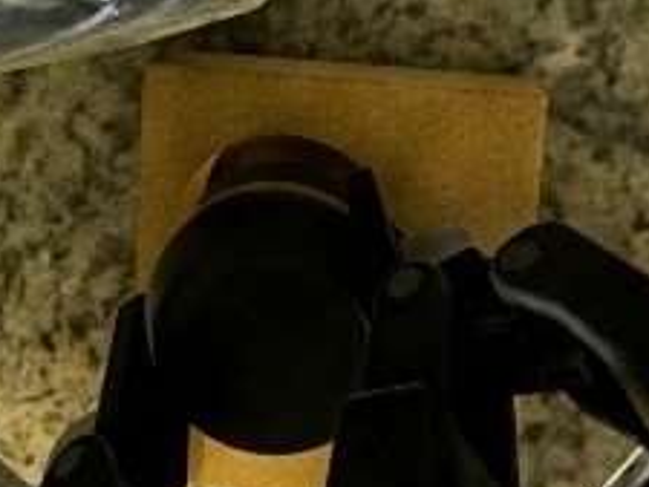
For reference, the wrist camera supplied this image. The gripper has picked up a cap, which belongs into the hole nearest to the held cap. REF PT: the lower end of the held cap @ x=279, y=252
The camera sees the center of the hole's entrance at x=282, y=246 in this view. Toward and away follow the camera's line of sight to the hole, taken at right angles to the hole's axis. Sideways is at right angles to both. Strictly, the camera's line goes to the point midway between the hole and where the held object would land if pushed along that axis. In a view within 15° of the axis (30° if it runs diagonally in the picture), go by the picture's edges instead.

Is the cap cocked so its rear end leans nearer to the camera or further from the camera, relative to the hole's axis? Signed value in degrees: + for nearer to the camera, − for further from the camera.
-1.0
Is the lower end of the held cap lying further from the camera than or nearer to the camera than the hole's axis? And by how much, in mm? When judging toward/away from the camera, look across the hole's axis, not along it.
0.2 mm further
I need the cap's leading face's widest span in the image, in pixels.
195
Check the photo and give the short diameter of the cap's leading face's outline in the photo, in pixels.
180
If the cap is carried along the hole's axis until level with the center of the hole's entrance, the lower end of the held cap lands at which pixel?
x=282, y=247
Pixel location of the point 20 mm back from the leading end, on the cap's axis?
x=274, y=294
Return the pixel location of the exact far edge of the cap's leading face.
x=238, y=331
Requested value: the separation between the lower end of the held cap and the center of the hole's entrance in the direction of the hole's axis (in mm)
4.1
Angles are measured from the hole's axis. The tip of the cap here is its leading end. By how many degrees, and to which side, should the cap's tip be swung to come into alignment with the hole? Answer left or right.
9.1 degrees, right
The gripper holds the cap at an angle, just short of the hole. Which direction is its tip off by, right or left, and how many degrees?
Left, 9.1 degrees
